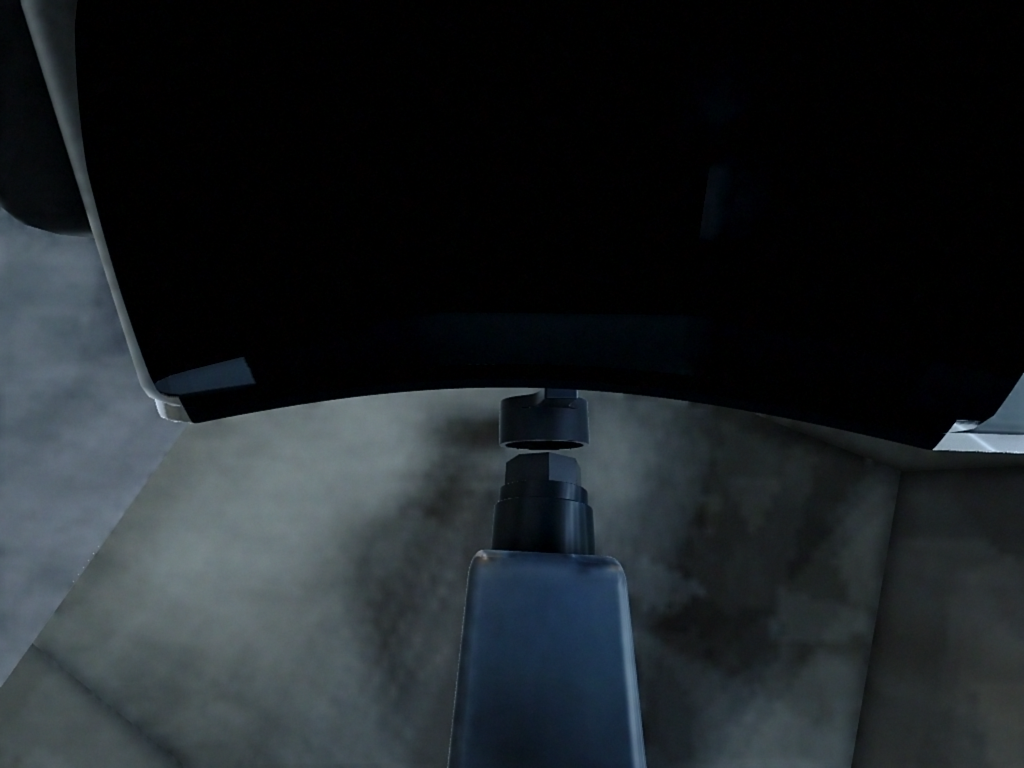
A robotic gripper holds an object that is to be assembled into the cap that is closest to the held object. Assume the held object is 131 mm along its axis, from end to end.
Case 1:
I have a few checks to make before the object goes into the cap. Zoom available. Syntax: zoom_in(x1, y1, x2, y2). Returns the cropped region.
zoom_in(330, 328, 770, 768)
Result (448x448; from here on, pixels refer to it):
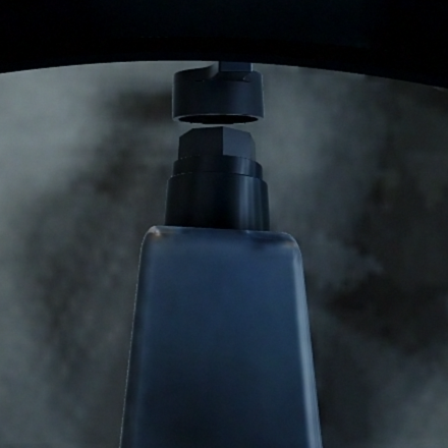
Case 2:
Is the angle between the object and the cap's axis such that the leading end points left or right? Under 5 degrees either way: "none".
none
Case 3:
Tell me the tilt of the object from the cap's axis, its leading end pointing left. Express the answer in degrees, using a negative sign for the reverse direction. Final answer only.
-1
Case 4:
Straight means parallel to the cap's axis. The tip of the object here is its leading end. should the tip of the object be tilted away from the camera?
no
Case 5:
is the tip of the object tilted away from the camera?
yes
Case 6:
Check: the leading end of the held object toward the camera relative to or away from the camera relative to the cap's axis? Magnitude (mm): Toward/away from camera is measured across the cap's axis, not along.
Hard to tell from this view: somewhere between 7 mm toward and 6 mm away. A closer look or another angle would help.
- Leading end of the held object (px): [217, 139]
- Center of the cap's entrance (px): [217, 119]
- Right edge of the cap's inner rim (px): [258, 119]
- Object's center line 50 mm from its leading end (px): [216, 329]
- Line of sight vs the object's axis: 71 degrees
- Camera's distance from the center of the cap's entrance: 11.9 cm
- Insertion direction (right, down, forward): [0.01, -0.96, 0.29]
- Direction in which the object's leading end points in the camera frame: [0.05, -0.85, 0.53]
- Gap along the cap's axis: 6 mm
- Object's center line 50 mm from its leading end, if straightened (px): [220, 316]
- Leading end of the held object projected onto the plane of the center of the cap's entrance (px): [217, 120]
